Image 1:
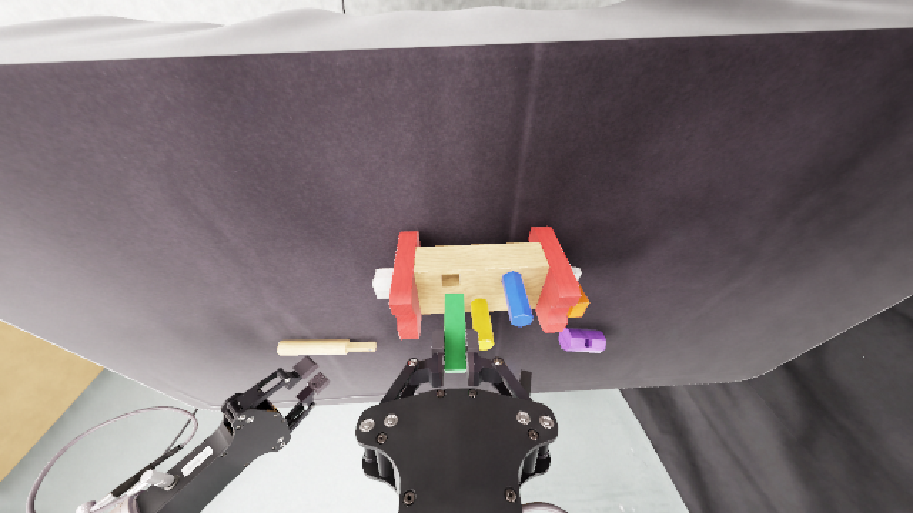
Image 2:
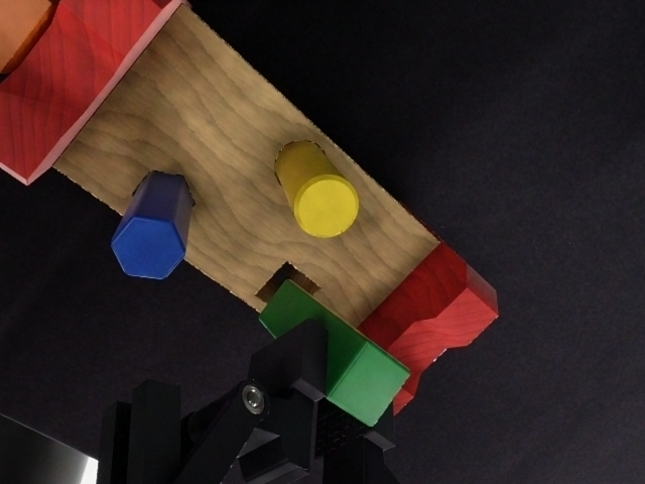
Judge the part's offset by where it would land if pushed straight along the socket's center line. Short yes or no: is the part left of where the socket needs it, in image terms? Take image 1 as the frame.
No
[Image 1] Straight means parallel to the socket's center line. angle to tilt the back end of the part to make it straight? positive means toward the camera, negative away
+16°
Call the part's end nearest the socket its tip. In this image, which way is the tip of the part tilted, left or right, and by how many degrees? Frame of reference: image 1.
Right, 2 degrees
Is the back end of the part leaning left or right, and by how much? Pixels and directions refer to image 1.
Left, 2°
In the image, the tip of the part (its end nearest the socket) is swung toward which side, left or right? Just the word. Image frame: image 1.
right
